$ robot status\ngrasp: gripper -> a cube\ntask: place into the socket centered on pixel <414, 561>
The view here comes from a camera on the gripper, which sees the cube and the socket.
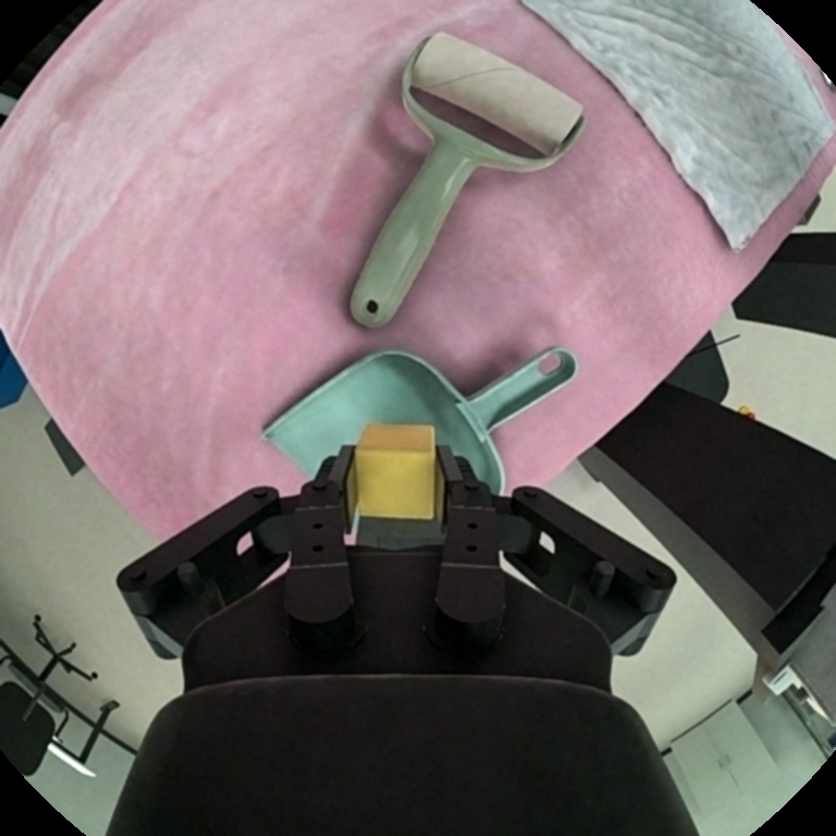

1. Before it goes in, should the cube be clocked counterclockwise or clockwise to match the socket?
counterclockwise
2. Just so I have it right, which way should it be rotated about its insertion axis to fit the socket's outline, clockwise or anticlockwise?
Anticlockwise
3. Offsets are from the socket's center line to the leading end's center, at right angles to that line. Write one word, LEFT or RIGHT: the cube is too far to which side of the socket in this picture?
LEFT
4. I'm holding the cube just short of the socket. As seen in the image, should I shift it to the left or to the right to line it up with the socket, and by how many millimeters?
To the right, 7.7 mm
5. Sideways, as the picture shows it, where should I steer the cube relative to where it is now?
Further right
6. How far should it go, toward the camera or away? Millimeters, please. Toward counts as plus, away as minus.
+20.9 mm
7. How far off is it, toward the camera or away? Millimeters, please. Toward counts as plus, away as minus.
-20.9 mm
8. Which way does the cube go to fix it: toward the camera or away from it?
Toward the camera, 20.9 mm.
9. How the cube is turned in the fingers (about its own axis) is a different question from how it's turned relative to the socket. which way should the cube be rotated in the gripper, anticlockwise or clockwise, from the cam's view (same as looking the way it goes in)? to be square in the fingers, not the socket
anticlockwise
